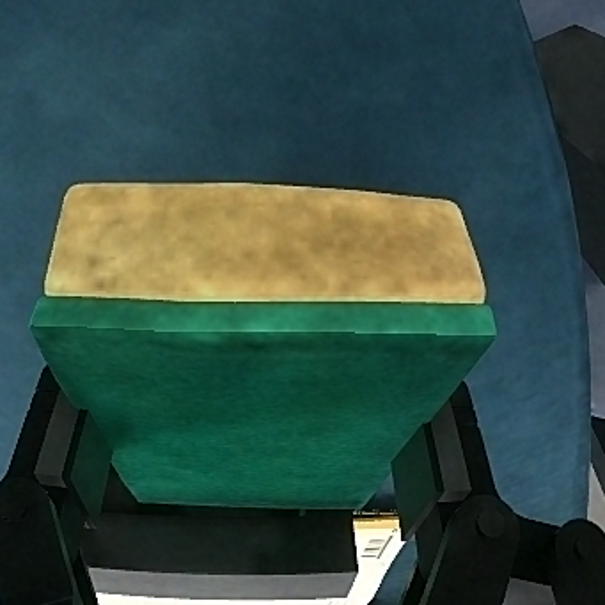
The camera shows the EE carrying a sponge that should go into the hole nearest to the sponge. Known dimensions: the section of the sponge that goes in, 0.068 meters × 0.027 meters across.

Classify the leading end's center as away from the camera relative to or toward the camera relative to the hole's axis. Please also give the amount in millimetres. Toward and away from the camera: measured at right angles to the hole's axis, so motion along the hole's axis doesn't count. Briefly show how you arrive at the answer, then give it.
Leading end at (250,468), hole at (188,472)
Gap along the axis ≈ 4.9 mm
Pushed straight in, it lands at (250,476)
Its miss has a component of 9.3 px toward the camera
Scale that way ≈ 2.66 px/mm
Offset = 9.3 / 2.66 = 3.5 mm
Answer: 3.5 mm toward

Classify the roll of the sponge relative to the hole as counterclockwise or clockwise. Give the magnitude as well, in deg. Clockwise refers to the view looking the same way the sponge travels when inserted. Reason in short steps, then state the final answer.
Across its leading end, its midline runs from (140,463) to (359,469)
Matched to the hole, that would run from (140,465) to (359,466)
So it's rolled about 1° clockwise
Answer: 1° clockwise

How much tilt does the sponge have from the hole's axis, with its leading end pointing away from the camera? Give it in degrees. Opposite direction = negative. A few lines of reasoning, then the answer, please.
Leading end at (250,468)
50 mm back along its center line: (253,400)
If it were straight, that would be at (249,351)
The difference has a component of 44.4 px toward the camera
At about 3.23 px/mm, that's 44.4 / 3.23 = 13.7 mm
Its back end leans asin(13.7 / 50) = 16° that way, so its leading end points away from the camera
Answer: 16

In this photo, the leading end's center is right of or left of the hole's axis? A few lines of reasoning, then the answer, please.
Leading end at (250,468), hole at (188,472)
Gap along the axis ≈ 4.9 mm
Pushed straight in, it lands at (250,476)
Its miss has a component of 61.7 px right
Scale that way ≈ 3.2 px/mm
Offset = 61.7 / 3.2 = 19.3 mm
Answer: right

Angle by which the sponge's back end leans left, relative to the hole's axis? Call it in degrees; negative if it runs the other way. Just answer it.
1
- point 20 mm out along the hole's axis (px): (181,435)
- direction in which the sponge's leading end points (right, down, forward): [0.02, 0.55, 0.83]
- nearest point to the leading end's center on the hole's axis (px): (186,464)
